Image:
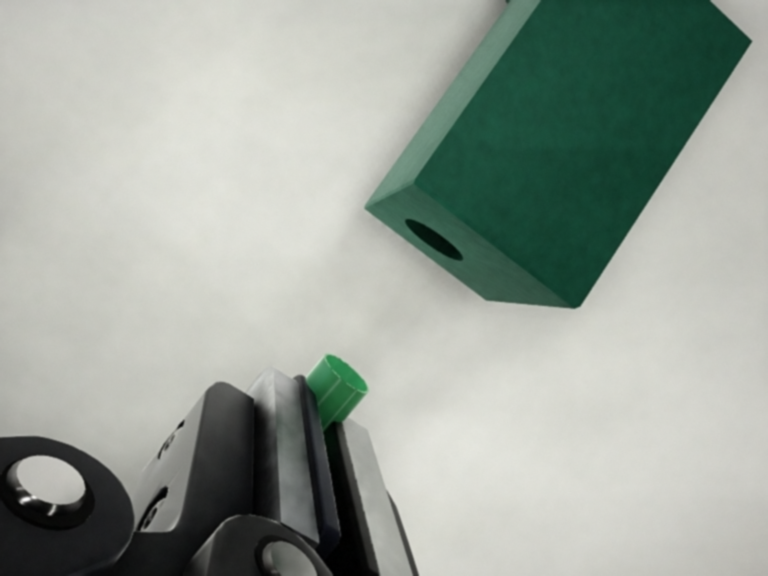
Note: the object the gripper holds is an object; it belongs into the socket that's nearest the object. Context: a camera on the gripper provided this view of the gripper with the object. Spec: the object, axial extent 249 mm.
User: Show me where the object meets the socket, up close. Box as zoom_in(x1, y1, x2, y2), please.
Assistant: zoom_in(240, 160, 540, 460)
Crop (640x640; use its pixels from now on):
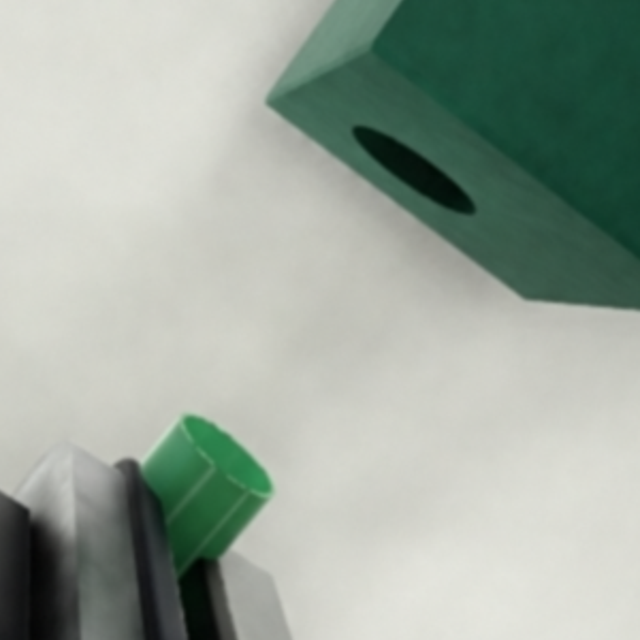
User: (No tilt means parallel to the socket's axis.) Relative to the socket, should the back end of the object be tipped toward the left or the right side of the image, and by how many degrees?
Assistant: Toward the right side, 6.0 degrees
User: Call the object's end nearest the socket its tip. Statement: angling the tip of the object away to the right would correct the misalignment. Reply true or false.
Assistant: false
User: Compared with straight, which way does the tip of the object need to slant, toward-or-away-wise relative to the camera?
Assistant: Away from the camera
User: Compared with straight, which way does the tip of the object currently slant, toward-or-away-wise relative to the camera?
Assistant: Toward the camera
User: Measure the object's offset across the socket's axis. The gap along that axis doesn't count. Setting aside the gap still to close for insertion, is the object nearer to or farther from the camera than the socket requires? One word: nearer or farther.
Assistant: nearer
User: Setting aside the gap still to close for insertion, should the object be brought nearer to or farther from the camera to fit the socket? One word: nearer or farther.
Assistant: farther
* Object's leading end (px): (228, 454)
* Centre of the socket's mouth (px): (413, 171)
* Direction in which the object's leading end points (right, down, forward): [0.64, -0.75, -0.14]
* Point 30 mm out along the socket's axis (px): (159, 538)
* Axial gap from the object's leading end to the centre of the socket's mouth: 22.9 mm
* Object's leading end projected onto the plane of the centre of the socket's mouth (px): (425, 169)
